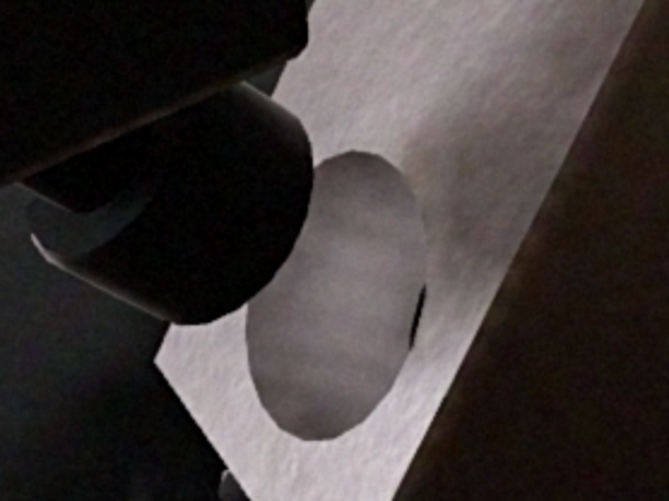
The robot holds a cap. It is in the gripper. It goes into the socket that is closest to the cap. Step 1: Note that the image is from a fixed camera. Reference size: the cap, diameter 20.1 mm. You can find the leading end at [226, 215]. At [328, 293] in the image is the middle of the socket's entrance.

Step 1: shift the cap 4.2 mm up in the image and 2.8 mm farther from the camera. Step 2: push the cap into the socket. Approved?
No. That move goes the wrong way. Tilt the cap's tail end 11° down in the image and 9° farther from the camera, pivoting on its leading end. Move the cap 4.2 mm down in the image and 2.8 mm farther from the camera. Then slide it straight in.
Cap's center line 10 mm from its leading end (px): [138, 166]
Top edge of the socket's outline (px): [364, 150]
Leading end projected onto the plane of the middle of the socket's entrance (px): [359, 251]
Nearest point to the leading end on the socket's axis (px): [197, 259]
